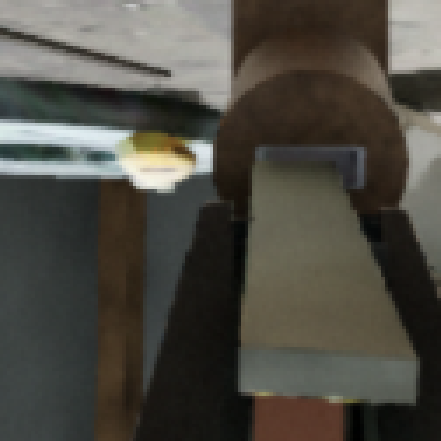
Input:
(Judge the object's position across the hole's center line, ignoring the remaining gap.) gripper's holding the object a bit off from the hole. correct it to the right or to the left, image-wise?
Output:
to the right
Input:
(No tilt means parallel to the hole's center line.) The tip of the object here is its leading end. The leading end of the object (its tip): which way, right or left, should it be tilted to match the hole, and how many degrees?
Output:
Right, 3°
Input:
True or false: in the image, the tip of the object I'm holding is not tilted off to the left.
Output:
False
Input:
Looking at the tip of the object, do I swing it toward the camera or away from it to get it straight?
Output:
Toward
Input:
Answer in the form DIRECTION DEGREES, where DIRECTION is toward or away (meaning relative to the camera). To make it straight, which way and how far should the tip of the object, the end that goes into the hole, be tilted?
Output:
toward 2
